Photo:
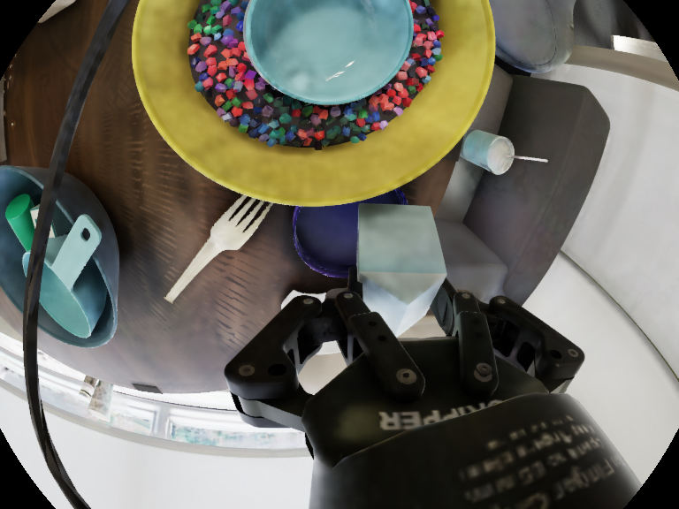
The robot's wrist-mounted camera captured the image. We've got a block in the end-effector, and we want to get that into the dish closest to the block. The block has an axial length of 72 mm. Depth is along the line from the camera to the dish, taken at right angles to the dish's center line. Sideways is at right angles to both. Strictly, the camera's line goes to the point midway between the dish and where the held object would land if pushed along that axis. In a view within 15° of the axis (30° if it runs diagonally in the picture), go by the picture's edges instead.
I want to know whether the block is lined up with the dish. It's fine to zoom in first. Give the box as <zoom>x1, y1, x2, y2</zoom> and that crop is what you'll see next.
<zoom>240, 70, 550, 380</zoom>
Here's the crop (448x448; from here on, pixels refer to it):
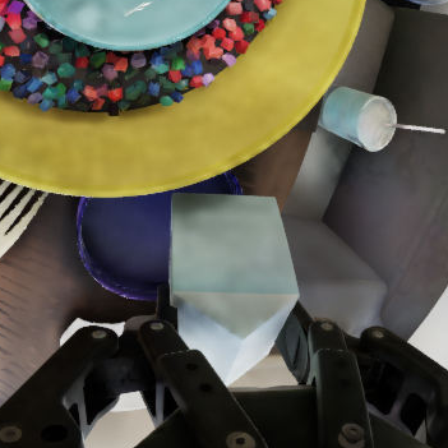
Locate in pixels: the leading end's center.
x=218, y=231
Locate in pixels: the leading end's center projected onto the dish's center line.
x=172, y=245
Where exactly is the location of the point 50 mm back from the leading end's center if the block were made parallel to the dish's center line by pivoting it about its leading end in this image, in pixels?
x=261, y=294
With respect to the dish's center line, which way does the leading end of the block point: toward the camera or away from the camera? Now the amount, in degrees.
toward, 7°
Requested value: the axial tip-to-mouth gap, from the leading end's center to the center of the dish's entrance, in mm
14.2 mm
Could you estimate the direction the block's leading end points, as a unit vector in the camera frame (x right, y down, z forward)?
[0.07, -0.78, 0.62]
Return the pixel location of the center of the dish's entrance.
x=165, y=231
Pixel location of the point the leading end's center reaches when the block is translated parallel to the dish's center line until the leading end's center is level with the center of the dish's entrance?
x=208, y=218
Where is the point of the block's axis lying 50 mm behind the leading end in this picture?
x=223, y=319
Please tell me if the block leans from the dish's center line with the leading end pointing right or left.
right
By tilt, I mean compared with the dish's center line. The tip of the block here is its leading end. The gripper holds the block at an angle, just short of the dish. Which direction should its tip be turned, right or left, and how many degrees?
Left, 21 degrees
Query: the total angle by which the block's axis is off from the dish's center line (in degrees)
22°
